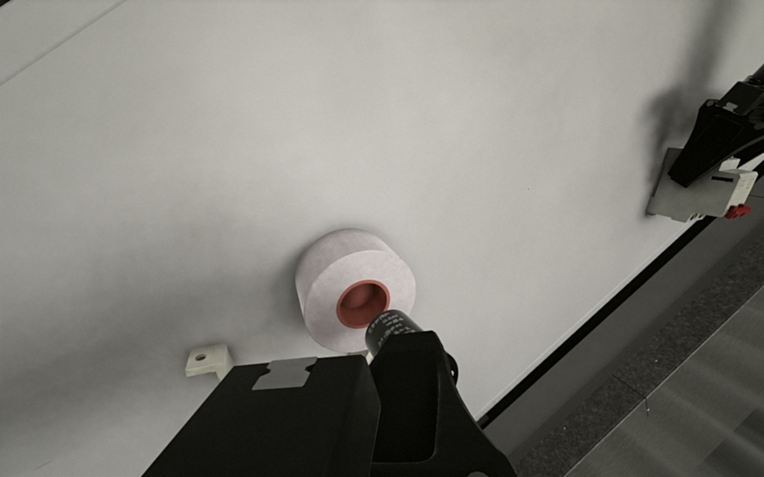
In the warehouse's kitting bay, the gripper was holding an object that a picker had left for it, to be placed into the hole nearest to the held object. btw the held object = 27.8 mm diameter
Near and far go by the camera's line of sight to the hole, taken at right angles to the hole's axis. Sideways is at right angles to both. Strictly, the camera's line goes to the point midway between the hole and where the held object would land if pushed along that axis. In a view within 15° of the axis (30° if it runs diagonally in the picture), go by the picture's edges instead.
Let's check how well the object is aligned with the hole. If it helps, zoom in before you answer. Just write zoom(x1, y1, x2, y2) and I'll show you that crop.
zoom(290, 230, 440, 380)
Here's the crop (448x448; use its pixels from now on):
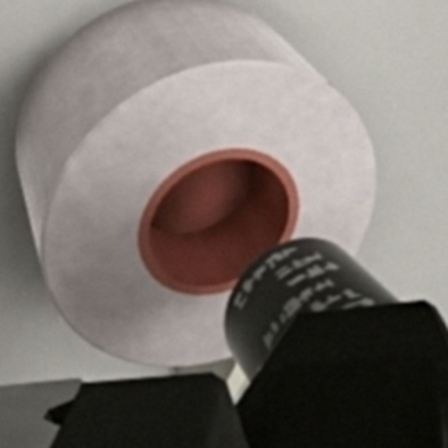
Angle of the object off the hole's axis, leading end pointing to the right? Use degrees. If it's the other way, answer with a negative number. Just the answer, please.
-5
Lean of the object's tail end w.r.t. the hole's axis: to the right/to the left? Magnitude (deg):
5° right
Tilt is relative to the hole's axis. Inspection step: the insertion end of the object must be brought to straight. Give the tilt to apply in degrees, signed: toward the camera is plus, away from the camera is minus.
8°
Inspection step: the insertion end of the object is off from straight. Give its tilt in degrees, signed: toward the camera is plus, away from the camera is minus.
-8°
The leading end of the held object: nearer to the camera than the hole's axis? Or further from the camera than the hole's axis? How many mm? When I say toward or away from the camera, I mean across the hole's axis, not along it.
0.7 mm nearer
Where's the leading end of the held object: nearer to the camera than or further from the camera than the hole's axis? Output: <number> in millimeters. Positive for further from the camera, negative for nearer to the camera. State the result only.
-0.7
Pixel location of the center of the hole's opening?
(221, 223)
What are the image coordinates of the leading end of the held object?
(292, 305)
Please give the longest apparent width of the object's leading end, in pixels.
155
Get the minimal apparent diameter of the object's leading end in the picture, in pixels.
122
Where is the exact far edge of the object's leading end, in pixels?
(324, 357)
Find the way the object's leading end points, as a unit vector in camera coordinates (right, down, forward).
[-0.40, -0.19, 0.90]
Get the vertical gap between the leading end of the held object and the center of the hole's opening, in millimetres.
31.8
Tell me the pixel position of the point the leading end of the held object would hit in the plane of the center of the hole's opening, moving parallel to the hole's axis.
(234, 212)
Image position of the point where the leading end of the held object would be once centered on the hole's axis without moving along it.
(276, 319)
